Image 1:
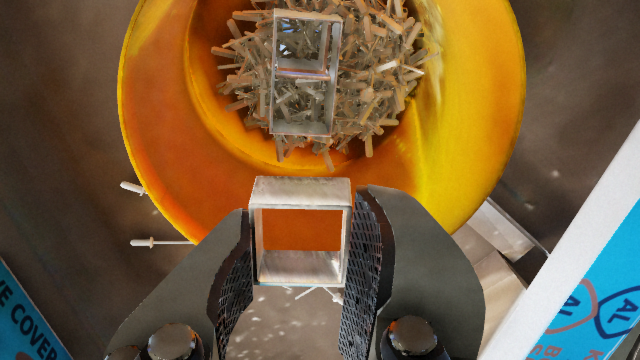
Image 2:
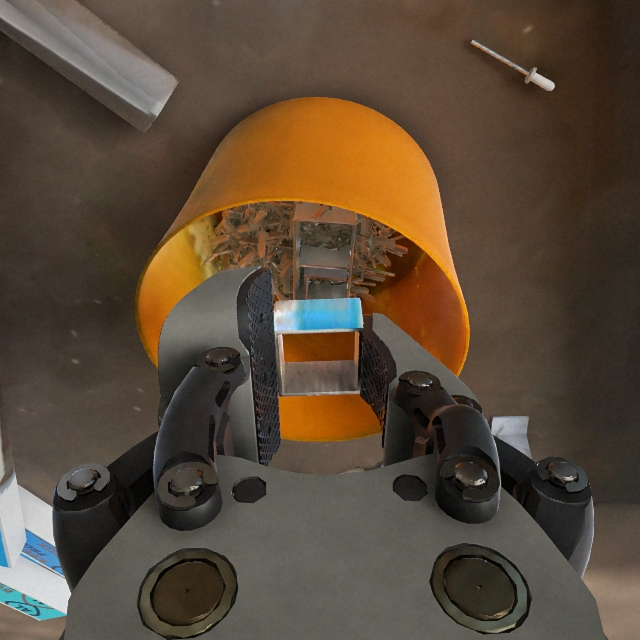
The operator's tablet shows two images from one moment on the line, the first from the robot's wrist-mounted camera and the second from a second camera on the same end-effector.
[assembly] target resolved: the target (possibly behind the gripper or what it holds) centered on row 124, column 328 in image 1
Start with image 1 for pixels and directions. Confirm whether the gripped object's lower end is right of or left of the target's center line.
left
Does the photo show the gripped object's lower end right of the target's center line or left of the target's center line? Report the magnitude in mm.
12.6 mm left
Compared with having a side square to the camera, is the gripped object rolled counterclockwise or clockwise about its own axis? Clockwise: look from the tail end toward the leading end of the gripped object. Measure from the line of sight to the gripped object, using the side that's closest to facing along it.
counterclockwise
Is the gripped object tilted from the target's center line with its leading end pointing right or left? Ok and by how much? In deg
6.3° right
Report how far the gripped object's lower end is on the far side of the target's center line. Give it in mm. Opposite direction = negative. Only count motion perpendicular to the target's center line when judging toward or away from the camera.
19.4
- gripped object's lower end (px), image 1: (302, 217)
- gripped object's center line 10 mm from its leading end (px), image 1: (300, 238)
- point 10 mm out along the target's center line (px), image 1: (332, 136)
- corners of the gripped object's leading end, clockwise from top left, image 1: (255, 174), (350, 177), (344, 255), (259, 253)
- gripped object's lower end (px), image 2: (318, 333)
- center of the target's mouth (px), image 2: (300, 344)
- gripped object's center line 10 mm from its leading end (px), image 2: (319, 355)
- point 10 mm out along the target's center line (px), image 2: (297, 364)
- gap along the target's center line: 16.6 mm
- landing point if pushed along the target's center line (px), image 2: (322, 299)
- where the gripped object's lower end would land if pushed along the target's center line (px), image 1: (299, 189)
